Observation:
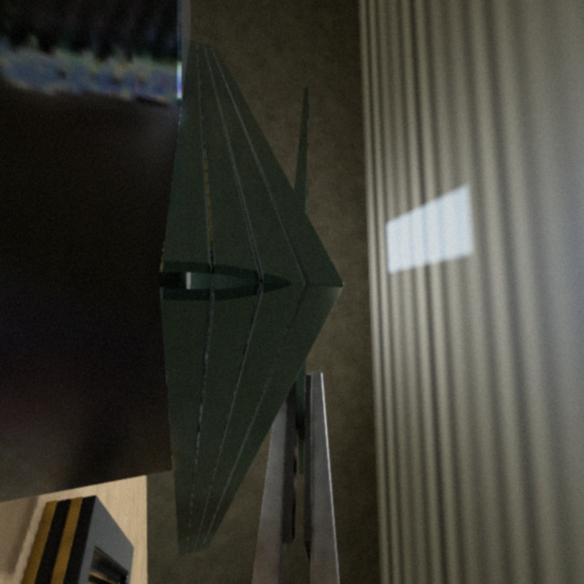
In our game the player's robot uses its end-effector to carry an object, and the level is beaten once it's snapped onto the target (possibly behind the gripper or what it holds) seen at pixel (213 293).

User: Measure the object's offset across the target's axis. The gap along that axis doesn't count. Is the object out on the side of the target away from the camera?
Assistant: Yes

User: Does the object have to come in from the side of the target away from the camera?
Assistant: Yes

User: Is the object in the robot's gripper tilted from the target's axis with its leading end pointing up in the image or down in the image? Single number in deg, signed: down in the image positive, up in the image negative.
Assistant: 1

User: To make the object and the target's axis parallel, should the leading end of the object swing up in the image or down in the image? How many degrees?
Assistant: Up, 1°

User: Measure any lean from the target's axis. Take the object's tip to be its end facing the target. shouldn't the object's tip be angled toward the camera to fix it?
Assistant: yes

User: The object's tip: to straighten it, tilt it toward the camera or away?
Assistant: Toward, by 24°.
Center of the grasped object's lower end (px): (301,278)
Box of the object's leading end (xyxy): [289, 87, 304, 474]
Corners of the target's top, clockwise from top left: (217,47), (352,283), (208,549), (201,294)
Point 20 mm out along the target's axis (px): (256,294)
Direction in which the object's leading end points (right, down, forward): [-1.00, -0.01, 0.06]
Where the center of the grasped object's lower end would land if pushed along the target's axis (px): (210,275)
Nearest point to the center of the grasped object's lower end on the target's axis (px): (316,295)
